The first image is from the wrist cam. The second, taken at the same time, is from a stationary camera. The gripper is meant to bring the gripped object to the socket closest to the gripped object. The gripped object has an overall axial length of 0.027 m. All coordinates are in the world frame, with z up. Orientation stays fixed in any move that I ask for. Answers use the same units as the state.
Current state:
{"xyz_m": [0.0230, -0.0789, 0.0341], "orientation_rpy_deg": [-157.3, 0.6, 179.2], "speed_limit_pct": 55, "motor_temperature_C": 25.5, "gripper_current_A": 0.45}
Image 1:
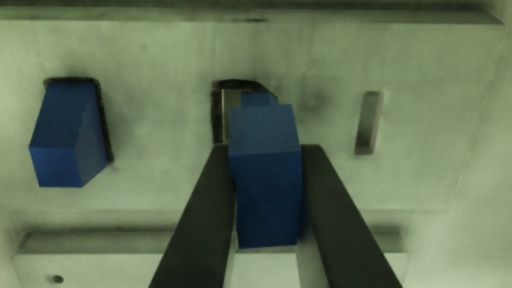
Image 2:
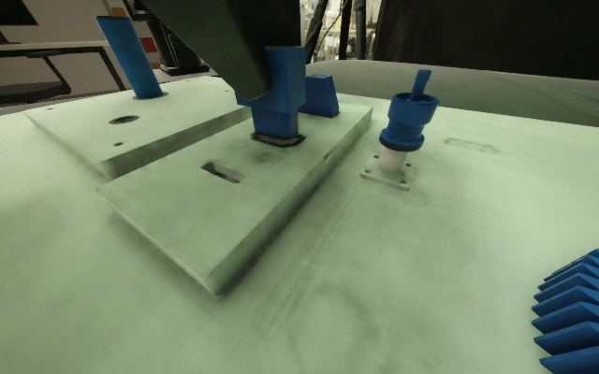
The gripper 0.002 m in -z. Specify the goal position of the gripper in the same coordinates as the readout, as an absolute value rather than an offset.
[0.0230, -0.0789, 0.0321]
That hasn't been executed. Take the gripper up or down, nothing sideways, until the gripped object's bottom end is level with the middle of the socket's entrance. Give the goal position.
[0.0230, -0.0789, 0.0303]
